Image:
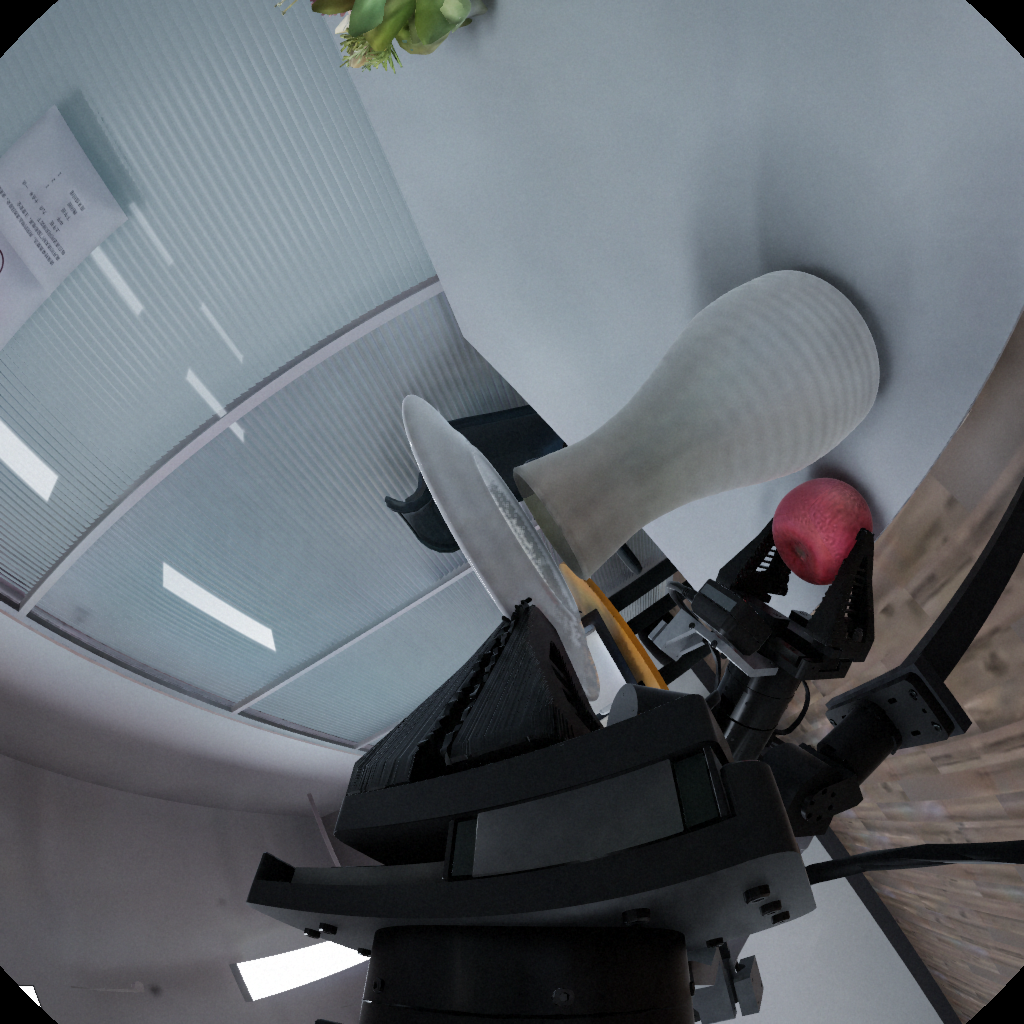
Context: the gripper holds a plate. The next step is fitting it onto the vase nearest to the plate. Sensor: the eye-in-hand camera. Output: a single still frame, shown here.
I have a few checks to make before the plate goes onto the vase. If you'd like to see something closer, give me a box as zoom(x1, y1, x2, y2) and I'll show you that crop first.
zoom(360, 360, 690, 690)
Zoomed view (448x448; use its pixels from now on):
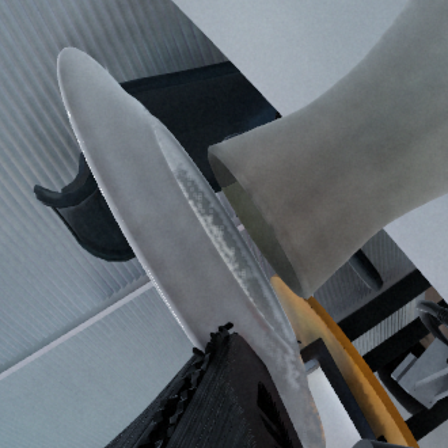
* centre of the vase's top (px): (255, 224)
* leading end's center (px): (227, 233)
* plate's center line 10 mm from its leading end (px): (201, 249)
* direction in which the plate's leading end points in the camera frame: [0.84, -0.53, -0.11]
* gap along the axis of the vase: 9.1 mm
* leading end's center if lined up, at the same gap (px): (231, 240)
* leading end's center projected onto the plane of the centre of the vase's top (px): (250, 218)
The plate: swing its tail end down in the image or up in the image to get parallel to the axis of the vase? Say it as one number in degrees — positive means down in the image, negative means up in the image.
1.1
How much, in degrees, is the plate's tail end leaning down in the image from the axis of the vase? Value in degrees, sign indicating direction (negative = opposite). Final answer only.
-1.1
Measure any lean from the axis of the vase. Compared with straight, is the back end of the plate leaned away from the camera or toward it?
Away from the camera
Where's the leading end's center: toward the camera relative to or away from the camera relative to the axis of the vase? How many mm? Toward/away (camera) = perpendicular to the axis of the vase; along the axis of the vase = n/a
Unclear from this view: somewhere between 1.0 mm toward and 14.0 mm away. I'd look again from closer, or from another side.
